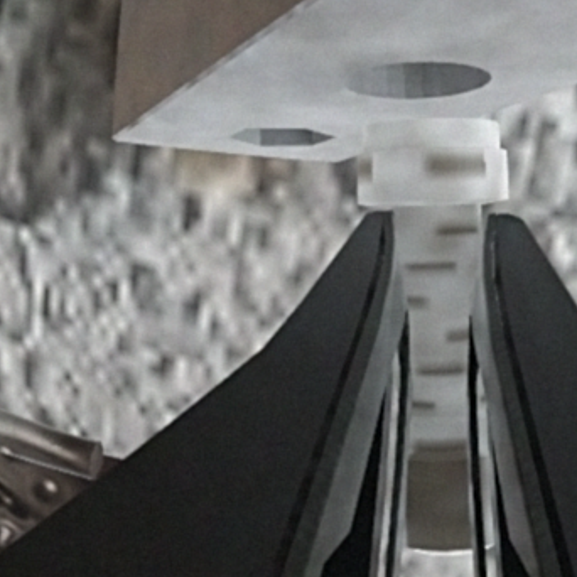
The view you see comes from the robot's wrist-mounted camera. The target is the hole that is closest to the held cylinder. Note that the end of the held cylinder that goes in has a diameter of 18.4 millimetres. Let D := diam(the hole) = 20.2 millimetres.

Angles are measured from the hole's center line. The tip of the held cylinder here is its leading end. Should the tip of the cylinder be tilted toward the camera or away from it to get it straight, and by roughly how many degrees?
Away from the camera, 4.5°
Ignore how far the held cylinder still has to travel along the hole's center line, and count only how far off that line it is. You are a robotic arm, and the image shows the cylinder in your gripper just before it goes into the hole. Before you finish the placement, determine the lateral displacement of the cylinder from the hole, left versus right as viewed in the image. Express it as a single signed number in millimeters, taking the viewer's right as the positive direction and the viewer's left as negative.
+1.5 mm
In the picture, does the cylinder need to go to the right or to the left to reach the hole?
It needs to go to the left.
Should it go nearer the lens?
No
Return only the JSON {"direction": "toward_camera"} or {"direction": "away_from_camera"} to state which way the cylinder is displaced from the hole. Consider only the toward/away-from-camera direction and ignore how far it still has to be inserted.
{"direction": "toward_camera"}
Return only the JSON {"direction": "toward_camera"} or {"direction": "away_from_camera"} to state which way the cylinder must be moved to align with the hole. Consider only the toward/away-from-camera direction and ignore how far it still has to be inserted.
{"direction": "away_from_camera"}
